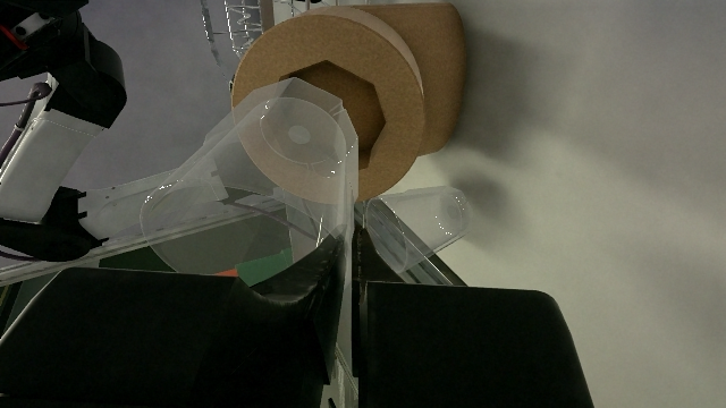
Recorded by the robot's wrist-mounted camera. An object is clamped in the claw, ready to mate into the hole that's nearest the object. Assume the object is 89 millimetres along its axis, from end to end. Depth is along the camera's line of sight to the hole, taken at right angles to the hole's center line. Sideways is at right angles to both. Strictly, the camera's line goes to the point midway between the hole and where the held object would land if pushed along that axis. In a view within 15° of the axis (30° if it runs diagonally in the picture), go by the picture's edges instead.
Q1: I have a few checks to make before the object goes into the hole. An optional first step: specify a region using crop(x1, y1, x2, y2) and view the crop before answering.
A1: crop(130, 0, 460, 330)
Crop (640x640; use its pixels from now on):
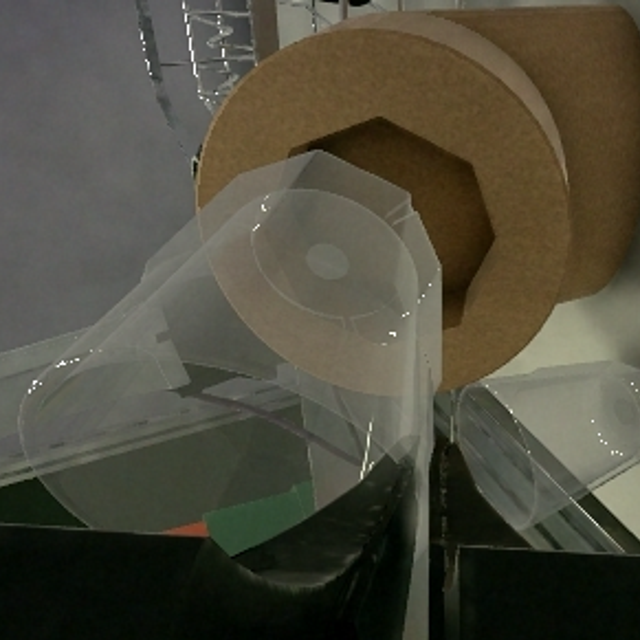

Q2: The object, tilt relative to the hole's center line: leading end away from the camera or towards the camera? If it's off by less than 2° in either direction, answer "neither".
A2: Towards

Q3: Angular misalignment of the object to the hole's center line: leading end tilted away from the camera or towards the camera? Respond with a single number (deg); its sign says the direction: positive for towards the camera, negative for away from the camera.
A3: 10

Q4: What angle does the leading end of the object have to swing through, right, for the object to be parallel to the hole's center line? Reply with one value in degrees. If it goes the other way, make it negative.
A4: 5

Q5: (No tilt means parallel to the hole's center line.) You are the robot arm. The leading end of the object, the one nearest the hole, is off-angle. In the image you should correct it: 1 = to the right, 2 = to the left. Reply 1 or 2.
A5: 1

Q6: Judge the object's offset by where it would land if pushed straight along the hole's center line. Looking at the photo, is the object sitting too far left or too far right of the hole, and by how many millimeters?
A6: Too far left, 12 mm
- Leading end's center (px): (330, 254)
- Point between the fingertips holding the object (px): (427, 429)
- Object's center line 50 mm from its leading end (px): (283, 371)
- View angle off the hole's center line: 25°
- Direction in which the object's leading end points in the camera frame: [0.11, -0.72, 0.68]
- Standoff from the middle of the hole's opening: 13 mm
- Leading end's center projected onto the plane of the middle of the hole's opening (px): (341, 237)
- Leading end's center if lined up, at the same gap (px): (372, 260)
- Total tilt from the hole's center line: 12°
